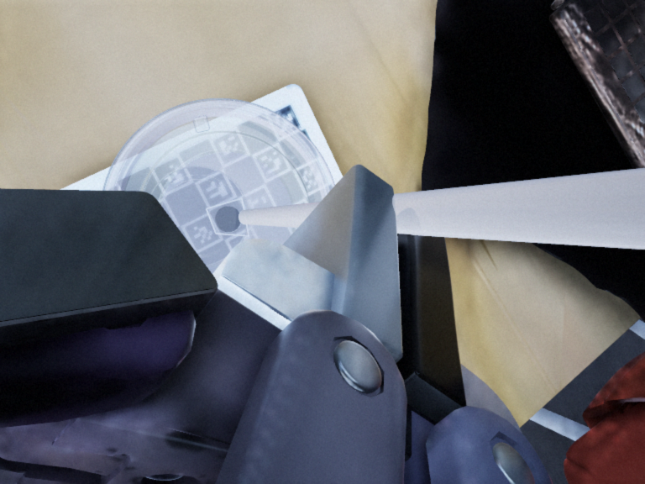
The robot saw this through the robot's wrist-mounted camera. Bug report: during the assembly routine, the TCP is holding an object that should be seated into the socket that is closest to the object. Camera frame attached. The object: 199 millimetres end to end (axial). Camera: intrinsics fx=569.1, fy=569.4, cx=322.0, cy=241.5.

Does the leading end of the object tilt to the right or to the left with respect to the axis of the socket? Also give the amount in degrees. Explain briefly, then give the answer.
Leading end at [246, 217]
50 mm back along its center line: [271, 216]
If it were straight, that would be at [272, 217]
The difference has a component of 1.3 px to the left
At about 3.23 px/mm, that's 1.3 / 3.23 = 0.4 mm
Its tail end leans asin(0.4 / 50) = 0° that way
So: 0°
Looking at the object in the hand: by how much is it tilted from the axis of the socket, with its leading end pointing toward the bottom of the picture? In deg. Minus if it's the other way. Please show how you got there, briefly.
Leading end at [246, 217]
50 mm back along its center line: [271, 216]
If it were straight, that would be at [272, 217]
The difference has a component of 1.0 px toward the top of the picture
At about 3.29 px/mm, that's 1.0 / 3.29 = 0.3 mm
Its tail end leans asin(0.3 / 50) = 0° that way
So: 0
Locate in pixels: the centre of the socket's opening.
[232, 218]
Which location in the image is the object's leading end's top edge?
[246, 209]
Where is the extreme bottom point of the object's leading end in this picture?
[246, 224]
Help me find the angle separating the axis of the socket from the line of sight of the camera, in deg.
8°
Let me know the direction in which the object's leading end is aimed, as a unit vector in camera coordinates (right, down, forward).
[-0.28, -0.04, 0.96]
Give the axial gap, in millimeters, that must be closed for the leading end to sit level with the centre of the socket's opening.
Hard to tell from nearly end-on: probably 9 to 35 mm. A look from the side would help.
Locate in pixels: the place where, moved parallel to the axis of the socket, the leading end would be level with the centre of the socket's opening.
[238, 216]
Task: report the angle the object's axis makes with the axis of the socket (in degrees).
1°
